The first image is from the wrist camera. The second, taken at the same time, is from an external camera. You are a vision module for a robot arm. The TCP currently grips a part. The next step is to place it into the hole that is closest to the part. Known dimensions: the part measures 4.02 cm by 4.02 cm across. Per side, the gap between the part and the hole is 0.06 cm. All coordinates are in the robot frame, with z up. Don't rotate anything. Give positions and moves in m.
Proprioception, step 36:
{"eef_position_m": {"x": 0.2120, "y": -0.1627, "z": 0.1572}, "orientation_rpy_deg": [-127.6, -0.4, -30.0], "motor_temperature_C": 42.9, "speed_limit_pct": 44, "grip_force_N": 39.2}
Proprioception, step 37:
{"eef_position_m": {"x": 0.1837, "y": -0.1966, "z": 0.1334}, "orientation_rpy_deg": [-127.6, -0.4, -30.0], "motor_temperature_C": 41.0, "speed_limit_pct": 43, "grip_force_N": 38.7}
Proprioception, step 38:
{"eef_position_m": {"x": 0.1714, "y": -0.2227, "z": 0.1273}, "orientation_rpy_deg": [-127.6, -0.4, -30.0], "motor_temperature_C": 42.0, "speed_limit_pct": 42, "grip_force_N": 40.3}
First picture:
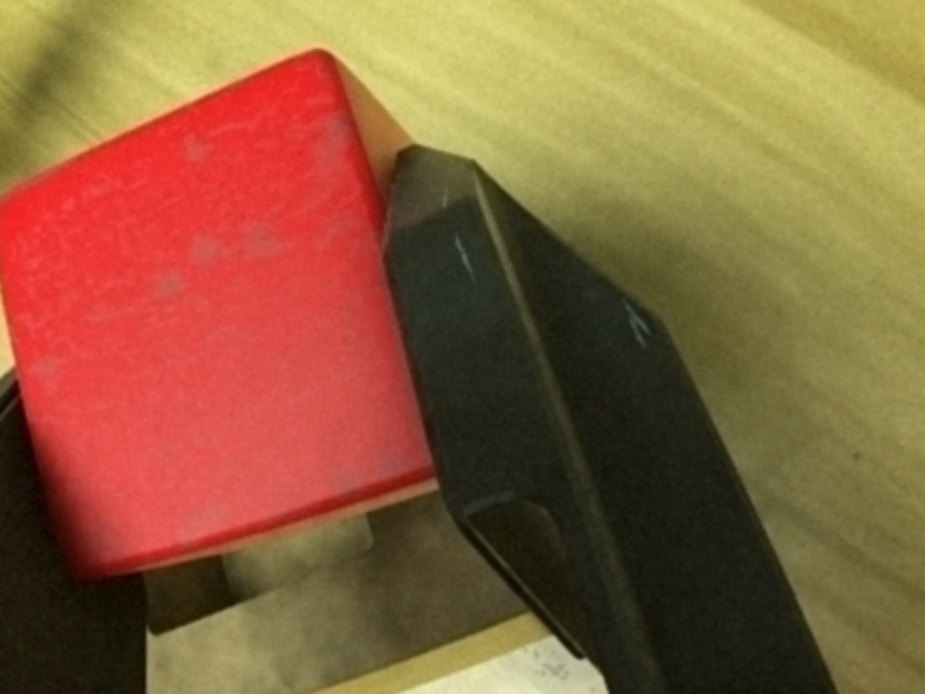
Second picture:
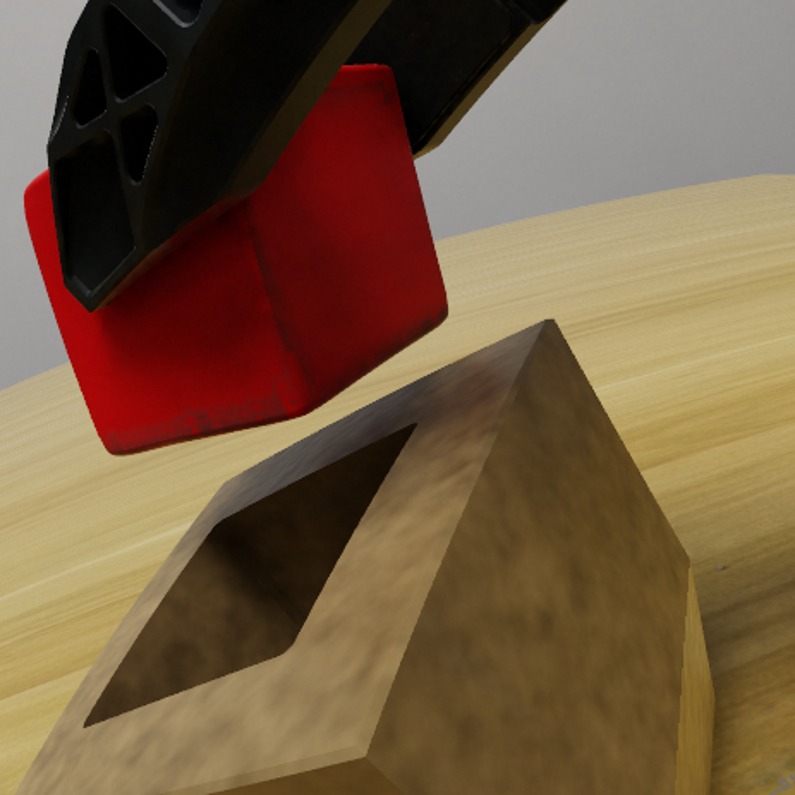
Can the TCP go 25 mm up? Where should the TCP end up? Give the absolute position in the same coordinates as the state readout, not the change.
{"x": 0.1714, "y": -0.2227, "z": 0.1523}

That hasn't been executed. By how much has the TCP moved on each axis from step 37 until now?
{"x": -0.0123, "y": -0.0261, "z": -0.0061}

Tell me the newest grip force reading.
40.3 N
